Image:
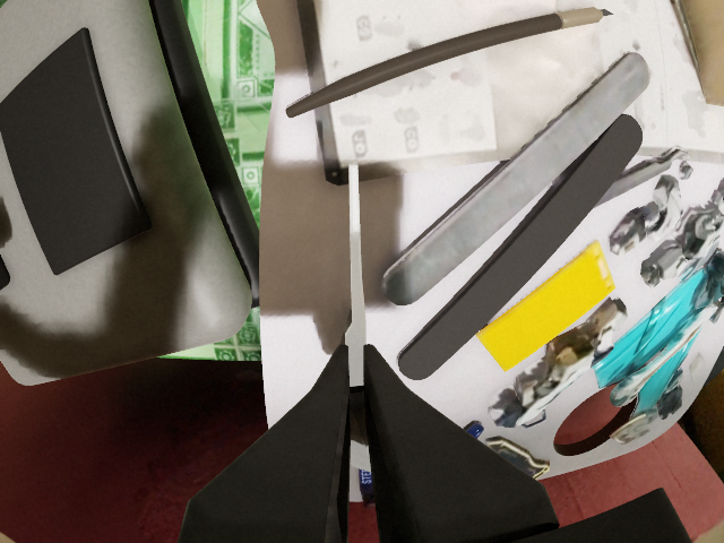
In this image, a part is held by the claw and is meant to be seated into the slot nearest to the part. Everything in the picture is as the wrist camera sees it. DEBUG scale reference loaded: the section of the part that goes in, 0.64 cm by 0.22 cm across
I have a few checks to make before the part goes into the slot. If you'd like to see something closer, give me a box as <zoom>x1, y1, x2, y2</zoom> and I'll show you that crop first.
<zoom>280, 290, 400, 410</zoom>
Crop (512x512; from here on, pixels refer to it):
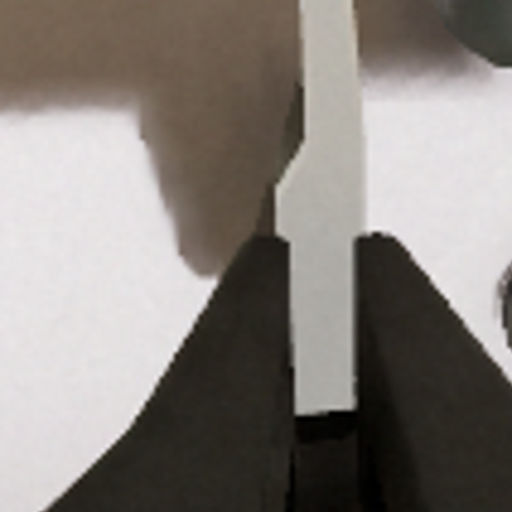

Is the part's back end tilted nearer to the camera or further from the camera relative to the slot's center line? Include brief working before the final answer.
If it were straight, the part would be seen about 49° from end-on
It's seen about 45° from end-on
Its back end leans 49 - 45 = 4° nearer to the camera, so its leading end points further from the camera
Answer: Nearer

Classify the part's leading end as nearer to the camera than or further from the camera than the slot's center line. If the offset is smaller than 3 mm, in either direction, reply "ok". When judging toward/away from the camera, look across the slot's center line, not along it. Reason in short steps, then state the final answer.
Leading end at [325, 407], slot at [309, 428]
Gap along the axis ≈ 2.6 mm
Pushed straight in, it lands at [332, 431]
Its miss has a component of 8.9 px nearer to the camera
Scale that way ≈ 8.22 px/mm
Offset = 8.9 / 8.22 = 1.1 mm
Answer: ok

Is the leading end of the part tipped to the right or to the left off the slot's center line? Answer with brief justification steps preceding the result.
Leading end at [325, 407]
30 mm back along its center line: [313, 88]
If it were straight, that would be at [227, 85]
The difference has a component of 80.4 px to the right
At about 14.79 px/mm, that's 80.4 / 14.79 = 5.4 mm
Its back end leans asin(5.4 / 30) = 10° that way, so its leading end points to the left
Answer: Left

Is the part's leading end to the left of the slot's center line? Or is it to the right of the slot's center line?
Right

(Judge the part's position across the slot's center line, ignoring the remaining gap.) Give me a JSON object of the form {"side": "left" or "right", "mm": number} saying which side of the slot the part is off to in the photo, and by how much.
{"side": "right", "mm": 1.7}
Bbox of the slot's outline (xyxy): [262, 406, 356, 449]
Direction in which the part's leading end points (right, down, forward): [0.02, 0.89, 0.45]
